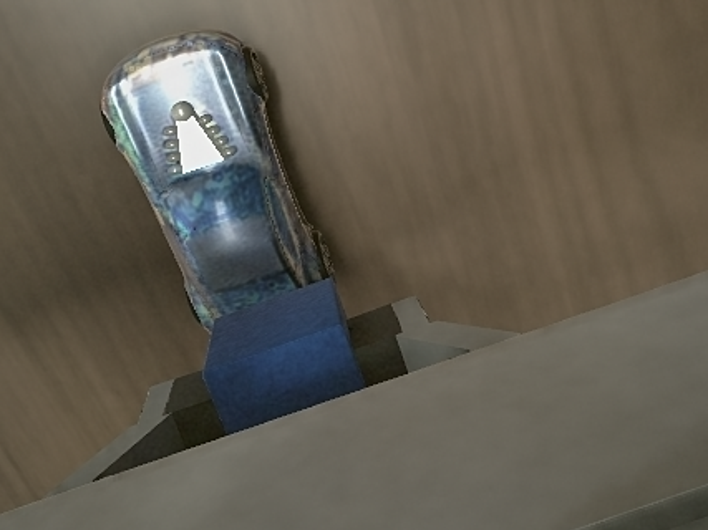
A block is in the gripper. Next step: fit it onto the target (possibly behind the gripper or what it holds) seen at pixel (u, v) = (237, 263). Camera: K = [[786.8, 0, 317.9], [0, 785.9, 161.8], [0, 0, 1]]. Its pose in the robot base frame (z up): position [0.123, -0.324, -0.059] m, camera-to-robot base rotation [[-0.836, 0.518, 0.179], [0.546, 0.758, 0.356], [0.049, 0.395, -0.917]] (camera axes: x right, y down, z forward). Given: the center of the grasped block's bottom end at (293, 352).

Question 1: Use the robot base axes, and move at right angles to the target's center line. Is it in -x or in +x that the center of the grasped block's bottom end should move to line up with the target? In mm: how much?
+x, 3.1 mm

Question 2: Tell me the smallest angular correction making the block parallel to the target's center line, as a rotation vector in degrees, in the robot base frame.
[-11, 7, 0]

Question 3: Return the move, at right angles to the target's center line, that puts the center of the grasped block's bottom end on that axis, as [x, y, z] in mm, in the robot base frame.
[3.1, -16.2, 0.0]

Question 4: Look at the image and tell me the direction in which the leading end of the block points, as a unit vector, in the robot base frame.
[0.13, 0.19, -0.97]

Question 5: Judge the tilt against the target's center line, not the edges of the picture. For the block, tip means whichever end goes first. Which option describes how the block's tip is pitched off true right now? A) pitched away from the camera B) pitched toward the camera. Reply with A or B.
A

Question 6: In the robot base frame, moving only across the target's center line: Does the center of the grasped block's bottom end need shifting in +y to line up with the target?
No

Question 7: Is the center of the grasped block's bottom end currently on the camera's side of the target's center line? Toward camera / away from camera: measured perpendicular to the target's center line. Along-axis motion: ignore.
No

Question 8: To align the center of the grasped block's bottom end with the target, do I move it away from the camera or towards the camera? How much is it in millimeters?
Towards, 11.3 mm

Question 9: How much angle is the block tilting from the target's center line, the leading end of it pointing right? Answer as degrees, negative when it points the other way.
0

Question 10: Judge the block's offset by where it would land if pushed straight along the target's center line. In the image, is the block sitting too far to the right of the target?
Yes

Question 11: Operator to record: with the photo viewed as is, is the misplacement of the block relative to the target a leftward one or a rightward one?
Rightward

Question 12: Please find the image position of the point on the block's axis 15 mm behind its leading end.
(295, 387)

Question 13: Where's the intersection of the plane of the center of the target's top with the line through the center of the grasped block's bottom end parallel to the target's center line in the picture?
(292, 309)
